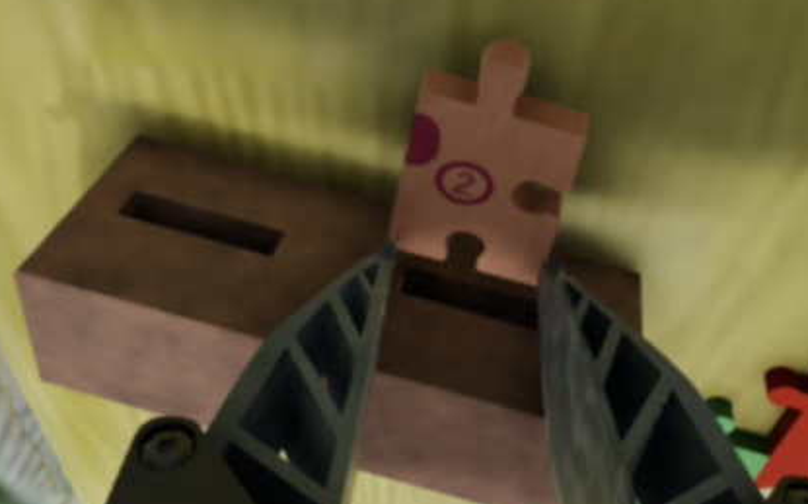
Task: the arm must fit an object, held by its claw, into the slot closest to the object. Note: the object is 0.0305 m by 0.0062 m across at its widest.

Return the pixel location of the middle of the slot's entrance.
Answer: [478, 299]
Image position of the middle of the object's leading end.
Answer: [464, 254]
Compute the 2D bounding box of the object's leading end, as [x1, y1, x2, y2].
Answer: [385, 223, 541, 287]
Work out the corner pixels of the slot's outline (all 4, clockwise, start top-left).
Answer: [406, 265], [556, 307], [554, 335], [397, 292]
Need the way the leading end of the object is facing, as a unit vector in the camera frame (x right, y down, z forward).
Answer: [-0.19, 0.67, 0.72]
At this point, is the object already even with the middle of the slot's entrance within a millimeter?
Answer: No
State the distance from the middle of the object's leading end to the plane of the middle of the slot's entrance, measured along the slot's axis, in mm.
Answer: 8.6 mm
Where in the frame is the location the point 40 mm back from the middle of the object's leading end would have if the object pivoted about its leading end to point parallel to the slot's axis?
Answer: [517, 83]
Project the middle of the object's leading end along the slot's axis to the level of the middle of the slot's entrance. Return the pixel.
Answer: [455, 284]
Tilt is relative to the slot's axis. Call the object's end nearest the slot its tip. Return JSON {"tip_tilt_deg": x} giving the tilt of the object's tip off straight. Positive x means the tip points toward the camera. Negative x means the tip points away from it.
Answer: {"tip_tilt_deg": -6}
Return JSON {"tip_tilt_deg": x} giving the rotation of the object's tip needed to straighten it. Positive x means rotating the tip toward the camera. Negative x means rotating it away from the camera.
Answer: {"tip_tilt_deg": 6}
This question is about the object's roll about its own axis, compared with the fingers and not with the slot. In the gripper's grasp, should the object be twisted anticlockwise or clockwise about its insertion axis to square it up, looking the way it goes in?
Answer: Anticlockwise
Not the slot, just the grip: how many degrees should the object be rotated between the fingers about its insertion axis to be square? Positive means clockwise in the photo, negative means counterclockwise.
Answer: -8°
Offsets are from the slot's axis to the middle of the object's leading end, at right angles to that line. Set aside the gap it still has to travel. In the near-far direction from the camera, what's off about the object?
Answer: It's too far from the camera.
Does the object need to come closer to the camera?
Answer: Yes.
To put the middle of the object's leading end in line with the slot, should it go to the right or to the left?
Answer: Right
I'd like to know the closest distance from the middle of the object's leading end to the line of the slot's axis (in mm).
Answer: 5.8 mm
